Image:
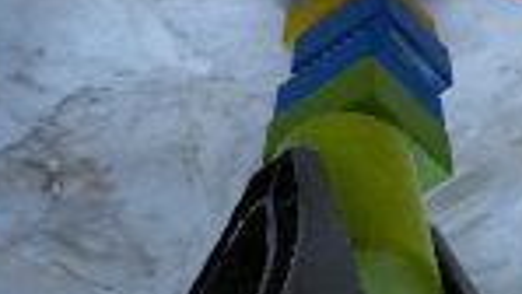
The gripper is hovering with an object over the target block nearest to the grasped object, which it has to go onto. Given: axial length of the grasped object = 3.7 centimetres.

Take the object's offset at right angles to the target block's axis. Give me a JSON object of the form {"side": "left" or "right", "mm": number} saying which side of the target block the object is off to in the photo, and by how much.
{"side": "left", "mm": 3}
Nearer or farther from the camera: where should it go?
farther
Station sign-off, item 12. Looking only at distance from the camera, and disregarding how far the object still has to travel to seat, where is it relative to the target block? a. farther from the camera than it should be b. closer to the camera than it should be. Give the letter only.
b
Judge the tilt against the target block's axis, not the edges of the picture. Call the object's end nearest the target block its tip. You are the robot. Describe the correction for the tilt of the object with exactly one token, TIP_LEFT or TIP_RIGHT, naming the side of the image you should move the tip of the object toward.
TIP_RIGHT
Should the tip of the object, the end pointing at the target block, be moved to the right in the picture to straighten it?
Yes
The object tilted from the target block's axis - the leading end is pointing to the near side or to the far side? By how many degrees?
5° to the far side
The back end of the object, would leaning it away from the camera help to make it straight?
Yes
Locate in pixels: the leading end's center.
[342, 169]
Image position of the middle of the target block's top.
[359, 171]
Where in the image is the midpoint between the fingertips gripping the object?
[352, 203]
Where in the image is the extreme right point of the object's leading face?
[413, 166]
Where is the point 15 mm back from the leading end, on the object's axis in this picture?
[347, 219]
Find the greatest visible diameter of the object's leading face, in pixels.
144
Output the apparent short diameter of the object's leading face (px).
114
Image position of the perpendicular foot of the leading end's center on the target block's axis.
[359, 181]
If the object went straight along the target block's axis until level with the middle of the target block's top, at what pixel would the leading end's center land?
[343, 159]
